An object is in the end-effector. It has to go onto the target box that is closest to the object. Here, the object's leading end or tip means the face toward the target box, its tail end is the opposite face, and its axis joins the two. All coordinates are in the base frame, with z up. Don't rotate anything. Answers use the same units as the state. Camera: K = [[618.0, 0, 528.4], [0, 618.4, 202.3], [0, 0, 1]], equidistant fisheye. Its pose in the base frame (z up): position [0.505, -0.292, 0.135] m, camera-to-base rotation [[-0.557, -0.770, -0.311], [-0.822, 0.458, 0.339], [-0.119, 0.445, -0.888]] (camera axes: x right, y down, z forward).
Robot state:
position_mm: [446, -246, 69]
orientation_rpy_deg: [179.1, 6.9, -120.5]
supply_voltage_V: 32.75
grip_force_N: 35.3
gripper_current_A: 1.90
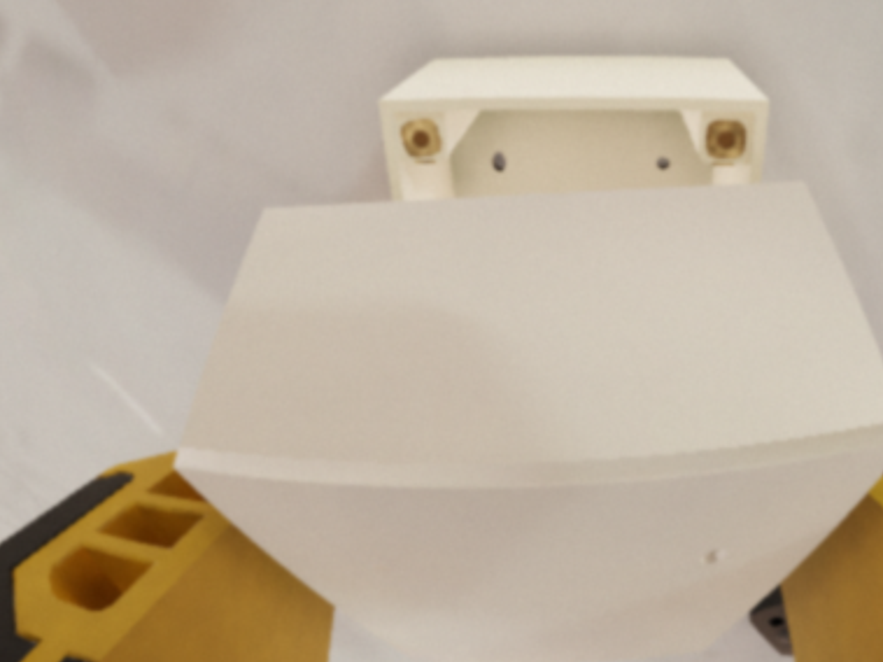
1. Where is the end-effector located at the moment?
[446, -246, 69]
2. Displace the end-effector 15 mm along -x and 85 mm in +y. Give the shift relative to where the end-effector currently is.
[-15, 85, 0]
